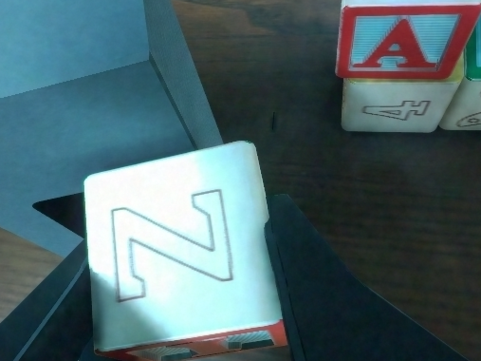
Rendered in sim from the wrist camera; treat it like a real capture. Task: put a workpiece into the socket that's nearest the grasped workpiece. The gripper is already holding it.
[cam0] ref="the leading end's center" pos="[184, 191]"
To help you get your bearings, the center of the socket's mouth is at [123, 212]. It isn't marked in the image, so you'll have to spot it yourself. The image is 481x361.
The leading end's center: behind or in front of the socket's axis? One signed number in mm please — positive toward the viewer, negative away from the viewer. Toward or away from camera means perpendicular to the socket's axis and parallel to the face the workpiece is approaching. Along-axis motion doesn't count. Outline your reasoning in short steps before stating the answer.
Leading end at [184, 191], socket at [123, 212]
Gap along the axis ≈ 4.1 mm
Pushed straight in, it lands at [181, 171]
Its miss has a component of 33.8 px toward the viewer
Scale that way ≈ 1.78 px/mm
Offset = 33.8 / 1.78 = 19.0 mm
Final answer: 19.0

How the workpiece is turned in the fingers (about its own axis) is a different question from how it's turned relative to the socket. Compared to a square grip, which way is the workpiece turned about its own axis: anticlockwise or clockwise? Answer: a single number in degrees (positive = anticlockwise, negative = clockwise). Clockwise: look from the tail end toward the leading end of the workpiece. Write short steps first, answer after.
Across its leading end, its midline runs from [110, 206] to [261, 174]
Square in the fingers, that would run from [110, 206] to [261, 174]
So it's rolled about 0°
Final answer: 0

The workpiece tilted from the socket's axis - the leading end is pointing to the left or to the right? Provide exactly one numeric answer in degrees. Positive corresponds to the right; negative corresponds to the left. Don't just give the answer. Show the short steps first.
Leading end at [184, 191]
20 mm back along its center line: [197, 292]
If it were straight, that would be at [197, 293]
The difference has a component of 0.3 px to the left
At about 5.55 px/mm, that's 0.3 / 5.55 = 0.1 mm
Its tail end leans asin(0.1 / 20) = 0° that way
Final answer: 0

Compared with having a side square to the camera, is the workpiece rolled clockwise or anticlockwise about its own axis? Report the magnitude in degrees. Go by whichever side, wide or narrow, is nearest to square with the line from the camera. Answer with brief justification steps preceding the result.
Across its leading end, its midline runs from [110, 206] to [261, 174]
Square to the camera, that would run from [106, 201] to [261, 180]
So it's rolled about 10° anticlockwise
Final answer: anticlockwise, 10 degrees

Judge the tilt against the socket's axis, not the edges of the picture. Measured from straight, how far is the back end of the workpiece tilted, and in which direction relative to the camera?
3°, toward the camera

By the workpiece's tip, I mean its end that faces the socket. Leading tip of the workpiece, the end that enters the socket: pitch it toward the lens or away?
Toward the lens

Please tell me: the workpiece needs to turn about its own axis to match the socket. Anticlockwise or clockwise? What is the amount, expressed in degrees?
anticlockwise, 1 degree
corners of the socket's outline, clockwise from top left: [26, 204], [171, 172], [203, 218], [88, 241]
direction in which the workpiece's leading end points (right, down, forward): [-0.12, -0.93, 0.35]
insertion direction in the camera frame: [-0.13, -0.94, 0.31]
